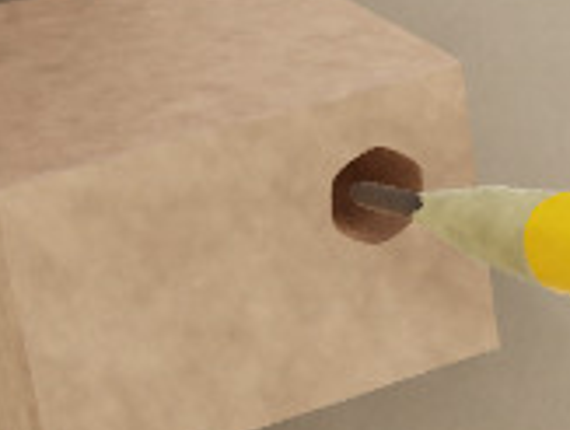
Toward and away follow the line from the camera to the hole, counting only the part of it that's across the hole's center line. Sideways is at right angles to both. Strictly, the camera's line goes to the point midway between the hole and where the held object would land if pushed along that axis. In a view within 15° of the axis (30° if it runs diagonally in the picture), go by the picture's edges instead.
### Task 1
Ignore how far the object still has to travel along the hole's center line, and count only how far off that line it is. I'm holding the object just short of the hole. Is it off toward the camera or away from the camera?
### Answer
It's off toward the camera.

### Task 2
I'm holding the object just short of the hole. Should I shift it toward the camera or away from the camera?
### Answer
I should shift it away from the camera.

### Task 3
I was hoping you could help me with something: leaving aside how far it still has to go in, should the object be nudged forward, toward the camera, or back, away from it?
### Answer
back

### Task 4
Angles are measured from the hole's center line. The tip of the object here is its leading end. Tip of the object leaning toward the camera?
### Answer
Yes

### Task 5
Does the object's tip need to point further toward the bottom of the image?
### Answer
No

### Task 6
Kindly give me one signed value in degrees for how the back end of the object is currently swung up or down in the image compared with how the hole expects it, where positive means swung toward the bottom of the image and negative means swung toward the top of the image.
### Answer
-11.8°

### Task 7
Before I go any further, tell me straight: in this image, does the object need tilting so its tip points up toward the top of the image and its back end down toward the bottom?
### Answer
Yes
